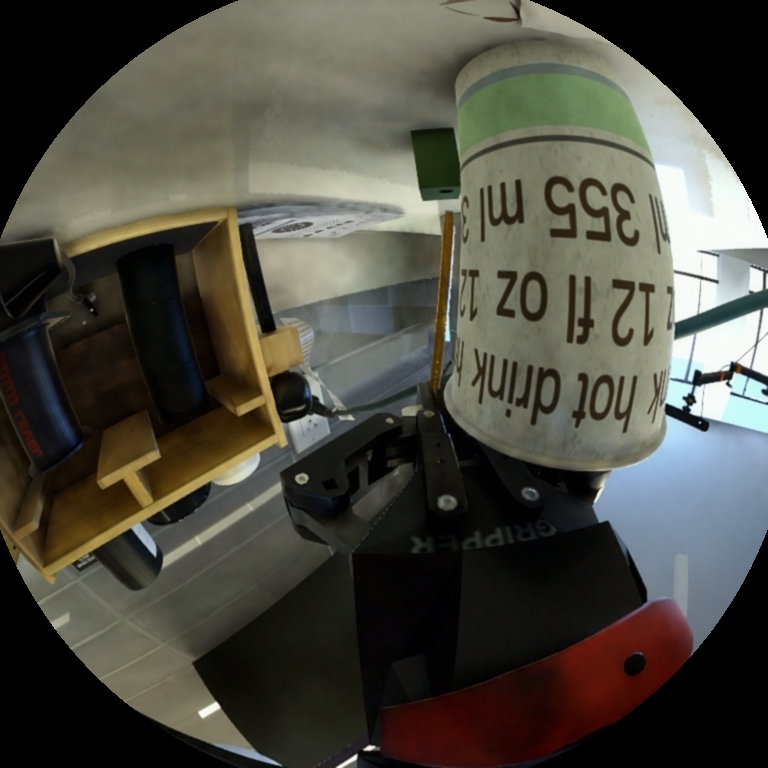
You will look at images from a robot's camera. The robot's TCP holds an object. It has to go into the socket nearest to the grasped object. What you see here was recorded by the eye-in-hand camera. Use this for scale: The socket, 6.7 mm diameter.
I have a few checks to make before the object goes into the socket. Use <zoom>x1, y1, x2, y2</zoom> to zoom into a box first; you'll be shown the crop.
<zoom>410, 170, 510, 270</zoom>
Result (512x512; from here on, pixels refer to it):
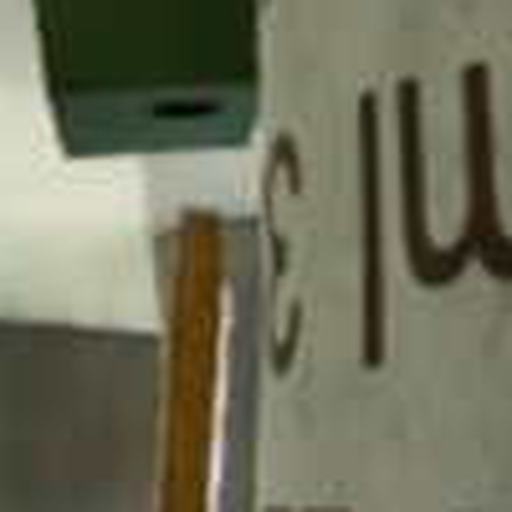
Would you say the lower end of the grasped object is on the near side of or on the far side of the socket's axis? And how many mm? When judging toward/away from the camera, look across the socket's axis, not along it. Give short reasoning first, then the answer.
Leading end at [201, 208], socket at [184, 109]
Gap along the axis ≈ 9.9 mm
Pushed straight in, it lands at [189, 110]
Its miss has a component of 1.3 px to the far side
Scale that way ≈ 2.48 px/mm
Offset = 1.3 / 2.48 = 0.5 mm
So: Far side, 0.5 mm
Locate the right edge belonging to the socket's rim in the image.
[220, 107]
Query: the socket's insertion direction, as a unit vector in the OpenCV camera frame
[-0.11, -0.91, -0.40]
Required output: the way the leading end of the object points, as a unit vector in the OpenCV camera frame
[0.02, -0.88, -0.47]
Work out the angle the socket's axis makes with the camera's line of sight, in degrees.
76°
